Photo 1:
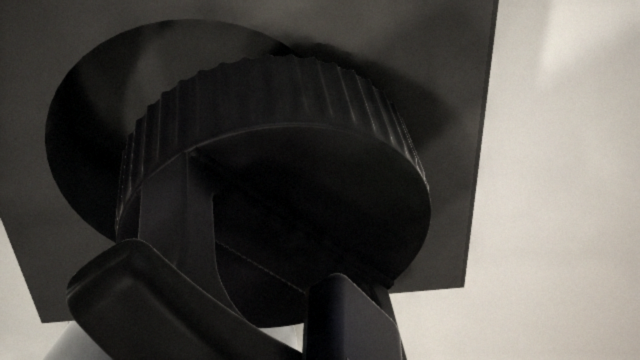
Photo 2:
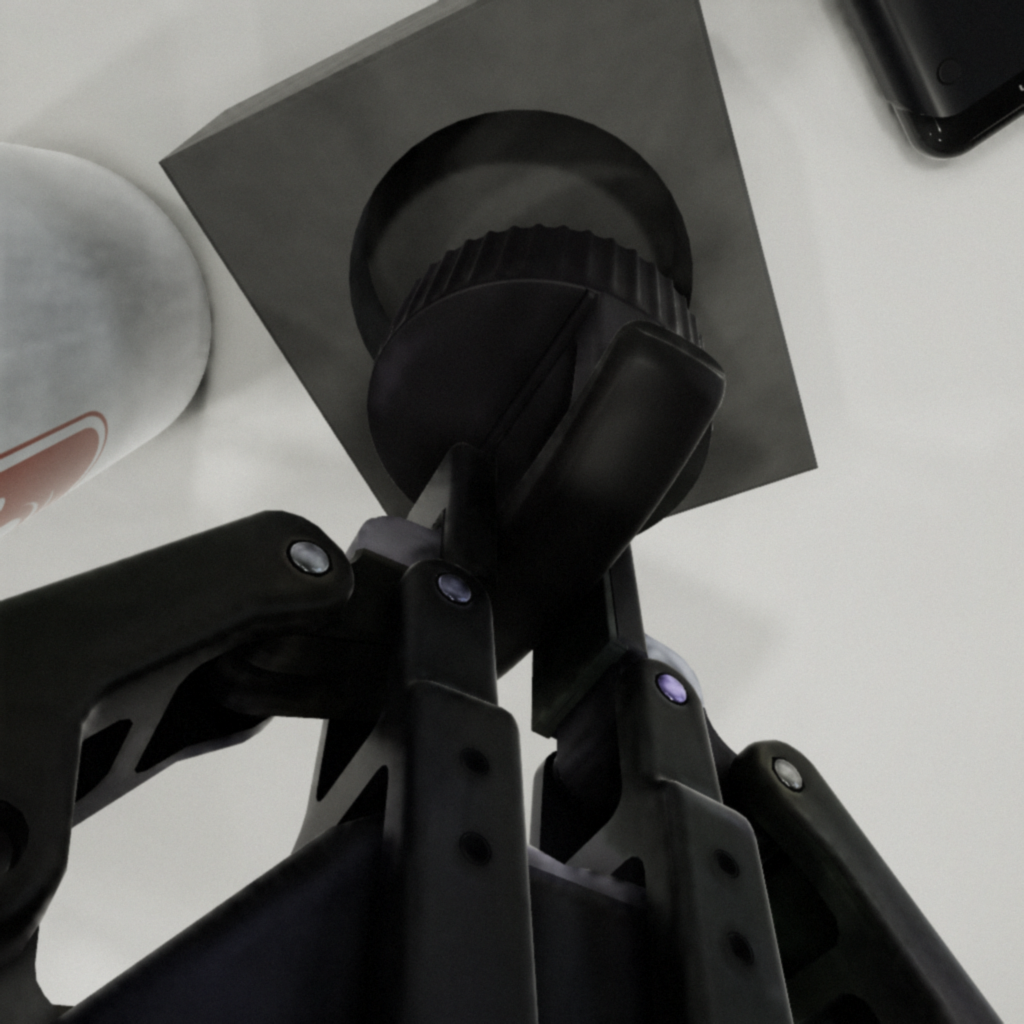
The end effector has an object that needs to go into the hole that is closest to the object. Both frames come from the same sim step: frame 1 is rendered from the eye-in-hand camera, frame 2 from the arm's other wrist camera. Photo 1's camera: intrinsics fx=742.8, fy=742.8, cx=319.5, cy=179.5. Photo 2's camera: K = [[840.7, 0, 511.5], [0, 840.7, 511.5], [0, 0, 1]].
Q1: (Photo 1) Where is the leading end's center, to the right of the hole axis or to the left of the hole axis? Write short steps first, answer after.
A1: Leading end at [268, 169], hole at [200, 156]
Gap along the axis ≈ 5.9 mm
Pushed straight in, it lands at [267, 155]
Its miss has a component of 66.9 px right
Scale that way ≈ 4.13 px/mm
Offset = 66.9 / 4.13 = 16.2 mm
So: Right

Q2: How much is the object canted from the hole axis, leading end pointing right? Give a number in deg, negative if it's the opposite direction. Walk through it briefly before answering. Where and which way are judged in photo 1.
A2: Leading end at [268, 169]
30 mm back along its center line: [282, 270]
If it were straight, that would be at [272, 256]
The difference has a component of 11.6 px right
At about 4.79 px/mm, that's 11.6 / 4.79 = 2.4 mm
Its back end leans asin(2.4 / 30) = 5° that way, so its leading end points left
So: -5

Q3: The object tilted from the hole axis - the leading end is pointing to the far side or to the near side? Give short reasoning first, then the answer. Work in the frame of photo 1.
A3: If it were straight, the object would be seen about 37° from end-on
It's seen about 46° from end-on
Its back end leans 46 - 37 = 9° to the far side, so its leading end points to the near side
So: Near side
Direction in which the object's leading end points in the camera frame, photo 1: [-0.15, -0.72, 0.68]
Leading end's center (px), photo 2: [545, 372]
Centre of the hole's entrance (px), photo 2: [520, 295]
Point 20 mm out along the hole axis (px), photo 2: [521, 335]
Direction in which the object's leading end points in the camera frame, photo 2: [0.12, -0.68, 0.72]
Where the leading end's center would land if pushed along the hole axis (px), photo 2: [544, 360]

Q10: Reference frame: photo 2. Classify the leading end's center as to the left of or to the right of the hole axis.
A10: Right

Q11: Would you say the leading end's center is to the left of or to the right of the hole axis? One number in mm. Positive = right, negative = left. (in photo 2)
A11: +4.5
